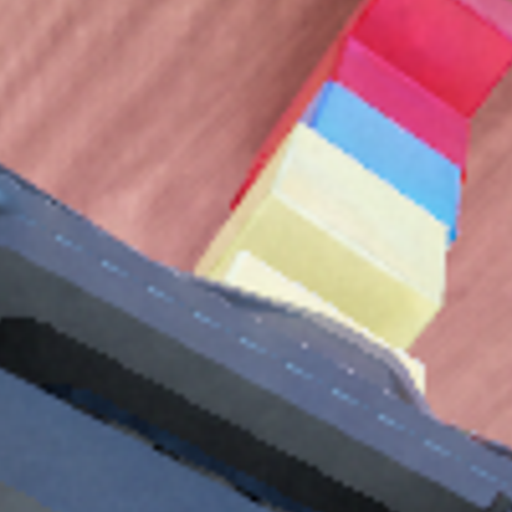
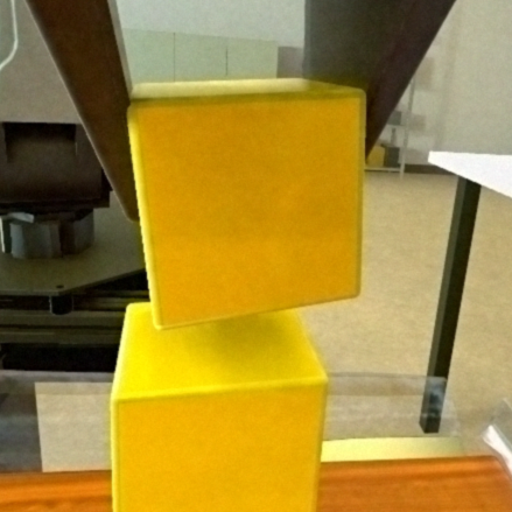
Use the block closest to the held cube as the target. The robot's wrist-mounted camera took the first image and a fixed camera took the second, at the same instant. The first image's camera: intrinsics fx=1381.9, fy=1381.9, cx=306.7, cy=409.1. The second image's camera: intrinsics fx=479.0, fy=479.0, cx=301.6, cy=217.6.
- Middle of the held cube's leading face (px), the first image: x=277, y=391
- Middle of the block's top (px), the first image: x=296, y=328
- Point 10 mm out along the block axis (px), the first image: x=287, y=360
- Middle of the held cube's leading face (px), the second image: x=246, y=271
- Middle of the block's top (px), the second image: x=218, y=335
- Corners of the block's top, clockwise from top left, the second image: x=126, y=300, x=289, y=293, x=334, y=379, x=105, y=400
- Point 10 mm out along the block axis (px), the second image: x=219, y=278
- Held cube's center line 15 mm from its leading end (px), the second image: x=240, y=182
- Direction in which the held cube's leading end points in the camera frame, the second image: [0.02, 0.94, 0.33]
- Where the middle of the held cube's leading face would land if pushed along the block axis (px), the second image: x=243, y=329
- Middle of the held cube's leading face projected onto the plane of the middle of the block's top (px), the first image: x=287, y=356
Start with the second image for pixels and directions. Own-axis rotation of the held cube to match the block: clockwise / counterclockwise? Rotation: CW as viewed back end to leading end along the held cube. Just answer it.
Clockwise
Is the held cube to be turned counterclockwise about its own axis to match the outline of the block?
No
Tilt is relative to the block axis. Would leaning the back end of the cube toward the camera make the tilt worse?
Yes
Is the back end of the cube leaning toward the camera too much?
Yes
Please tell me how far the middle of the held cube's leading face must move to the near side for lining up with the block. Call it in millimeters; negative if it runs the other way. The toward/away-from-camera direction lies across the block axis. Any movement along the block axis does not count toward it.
2.0
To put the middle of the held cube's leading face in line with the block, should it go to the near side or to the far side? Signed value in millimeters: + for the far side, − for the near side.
-2.0
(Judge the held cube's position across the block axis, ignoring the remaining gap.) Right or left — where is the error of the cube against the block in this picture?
Right
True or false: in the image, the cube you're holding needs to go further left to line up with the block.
True
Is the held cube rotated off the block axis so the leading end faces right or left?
Right
